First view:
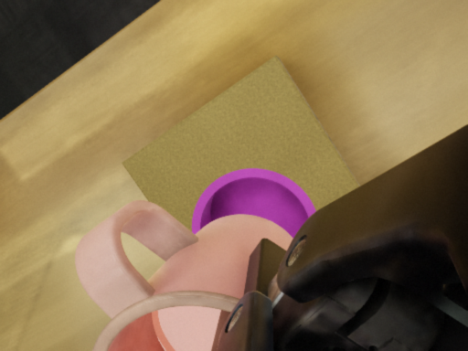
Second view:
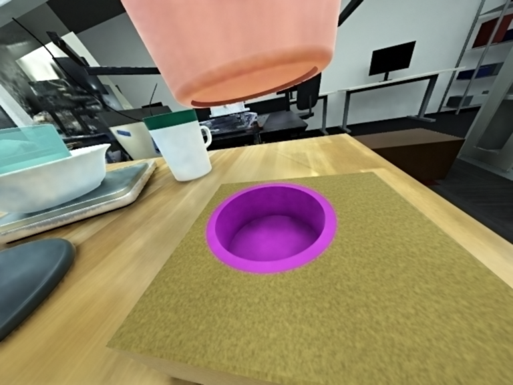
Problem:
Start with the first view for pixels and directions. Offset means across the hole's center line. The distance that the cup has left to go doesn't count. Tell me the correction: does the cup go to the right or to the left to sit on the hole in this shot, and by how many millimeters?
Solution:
To the left, 1.0 millimeters

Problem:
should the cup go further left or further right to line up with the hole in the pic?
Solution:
further left

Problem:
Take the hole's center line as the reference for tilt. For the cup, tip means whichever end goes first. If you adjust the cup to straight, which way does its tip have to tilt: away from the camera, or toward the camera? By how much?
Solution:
Away from the camera, 6 degrees

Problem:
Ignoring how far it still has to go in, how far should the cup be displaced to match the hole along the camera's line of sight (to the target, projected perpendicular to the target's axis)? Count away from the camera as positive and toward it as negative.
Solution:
+5.6 mm

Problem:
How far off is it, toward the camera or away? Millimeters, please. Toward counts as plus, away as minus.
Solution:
+5.6 mm

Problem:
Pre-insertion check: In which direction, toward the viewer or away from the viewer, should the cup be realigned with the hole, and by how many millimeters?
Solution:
Away from the viewer, 5.6 mm
